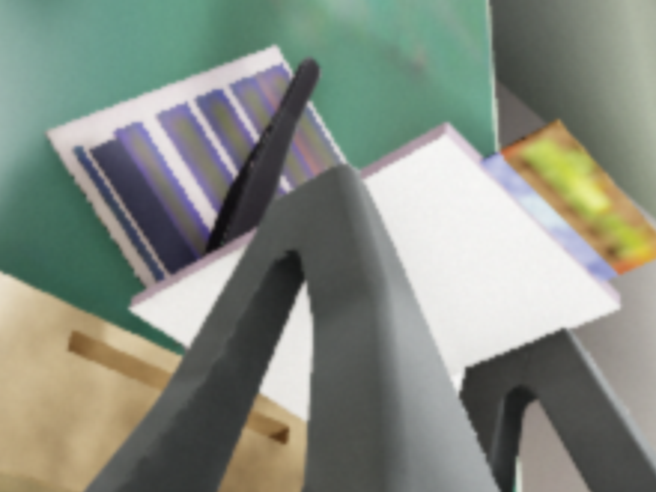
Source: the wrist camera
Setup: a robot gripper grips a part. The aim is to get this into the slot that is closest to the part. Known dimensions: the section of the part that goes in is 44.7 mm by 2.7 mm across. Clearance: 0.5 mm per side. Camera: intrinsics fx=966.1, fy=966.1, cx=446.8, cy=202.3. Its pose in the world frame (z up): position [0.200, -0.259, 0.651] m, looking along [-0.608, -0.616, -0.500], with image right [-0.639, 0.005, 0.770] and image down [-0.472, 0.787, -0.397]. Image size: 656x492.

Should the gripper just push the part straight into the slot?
No. Tilt the part's tail end 3 degrees to the near side, pivoting on its leading end. Twist it 6 degrees counterclockwise, as seen from its tail end. Move the part 6.7 mm to the near side. Then guide it straight in.
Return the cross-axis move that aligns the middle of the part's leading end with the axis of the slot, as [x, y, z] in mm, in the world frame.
[4.8, 4.7, 0.0]
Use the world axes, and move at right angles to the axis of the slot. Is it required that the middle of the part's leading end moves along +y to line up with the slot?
Yes
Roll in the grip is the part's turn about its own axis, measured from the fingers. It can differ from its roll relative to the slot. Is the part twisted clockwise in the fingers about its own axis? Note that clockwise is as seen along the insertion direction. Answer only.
Yes
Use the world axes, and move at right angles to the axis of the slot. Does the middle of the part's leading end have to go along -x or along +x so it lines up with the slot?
+x
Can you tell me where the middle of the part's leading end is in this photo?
(232, 368)
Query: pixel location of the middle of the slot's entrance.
(188, 391)
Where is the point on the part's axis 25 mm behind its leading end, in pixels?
(340, 318)
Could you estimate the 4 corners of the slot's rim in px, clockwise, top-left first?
(72, 328), (289, 426), (287, 445), (66, 350)
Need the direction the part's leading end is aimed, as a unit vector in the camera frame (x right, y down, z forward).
[-0.80, 0.40, 0.45]
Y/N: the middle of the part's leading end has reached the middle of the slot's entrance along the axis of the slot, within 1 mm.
No
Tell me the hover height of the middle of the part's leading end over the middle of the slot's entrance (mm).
4.8
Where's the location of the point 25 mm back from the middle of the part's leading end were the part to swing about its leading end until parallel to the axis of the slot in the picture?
(335, 319)
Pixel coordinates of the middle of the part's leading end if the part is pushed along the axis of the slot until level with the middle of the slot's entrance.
(214, 376)
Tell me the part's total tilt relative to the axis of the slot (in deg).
3
